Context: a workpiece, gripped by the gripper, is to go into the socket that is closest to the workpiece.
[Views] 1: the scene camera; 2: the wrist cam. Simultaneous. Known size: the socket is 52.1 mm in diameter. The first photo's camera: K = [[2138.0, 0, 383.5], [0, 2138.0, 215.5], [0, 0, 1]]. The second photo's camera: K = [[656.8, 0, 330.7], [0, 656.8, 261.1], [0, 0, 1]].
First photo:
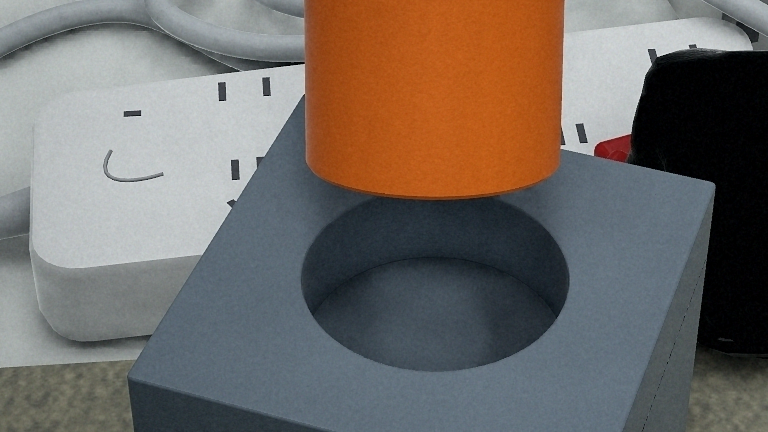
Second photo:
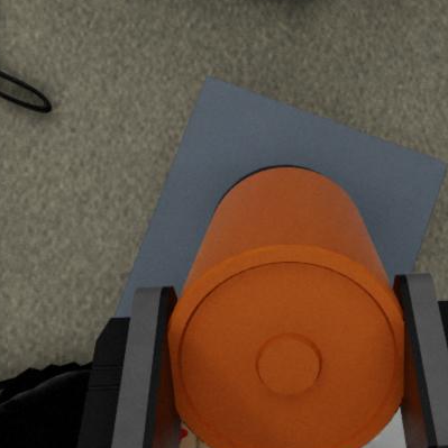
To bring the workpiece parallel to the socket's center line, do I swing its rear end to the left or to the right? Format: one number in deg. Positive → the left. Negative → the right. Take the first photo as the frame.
0
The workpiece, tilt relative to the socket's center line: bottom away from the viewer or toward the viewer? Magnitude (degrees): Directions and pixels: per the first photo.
Toward, 23°
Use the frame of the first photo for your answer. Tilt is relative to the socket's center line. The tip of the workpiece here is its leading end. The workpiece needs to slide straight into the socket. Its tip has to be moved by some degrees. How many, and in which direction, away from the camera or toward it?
23 degrees, away from the camera.
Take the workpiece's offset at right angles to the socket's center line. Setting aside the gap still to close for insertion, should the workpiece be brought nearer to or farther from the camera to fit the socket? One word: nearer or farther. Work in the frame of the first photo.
nearer
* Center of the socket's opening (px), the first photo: (435,274)
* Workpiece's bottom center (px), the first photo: (432,161)
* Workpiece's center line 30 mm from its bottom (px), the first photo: (434,7)
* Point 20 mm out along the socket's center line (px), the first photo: (435,198)
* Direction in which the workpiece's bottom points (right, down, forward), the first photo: [0.00, 0.95, 0.31]
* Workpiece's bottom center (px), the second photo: (287,244)
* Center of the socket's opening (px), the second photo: (285,239)
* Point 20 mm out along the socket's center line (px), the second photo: (285,231)
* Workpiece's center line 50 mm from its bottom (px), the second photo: (288,305)
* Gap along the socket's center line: 25.1 mm
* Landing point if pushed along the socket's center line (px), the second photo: (286,252)
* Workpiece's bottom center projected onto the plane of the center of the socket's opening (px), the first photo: (432,258)
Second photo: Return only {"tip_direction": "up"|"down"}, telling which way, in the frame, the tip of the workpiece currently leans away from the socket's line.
{"tip_direction": "up"}
